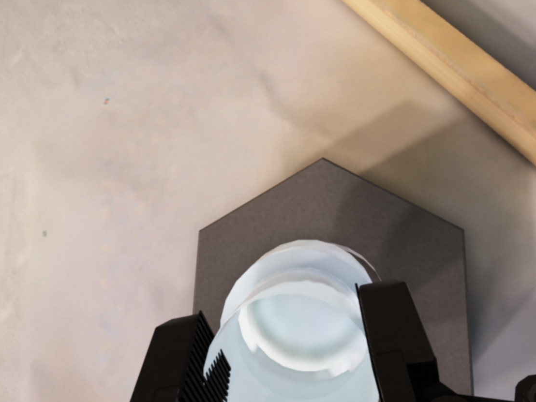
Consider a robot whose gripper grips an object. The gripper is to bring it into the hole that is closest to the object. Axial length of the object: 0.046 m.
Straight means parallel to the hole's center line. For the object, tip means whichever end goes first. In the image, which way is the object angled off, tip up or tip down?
Tip up
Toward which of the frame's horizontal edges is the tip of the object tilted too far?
Toward the top edge
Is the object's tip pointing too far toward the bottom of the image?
No
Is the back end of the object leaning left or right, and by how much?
Right, 5.9°
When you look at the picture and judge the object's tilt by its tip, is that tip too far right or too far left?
The tip is too far left.
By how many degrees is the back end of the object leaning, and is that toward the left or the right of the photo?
5.9°, toward the right.
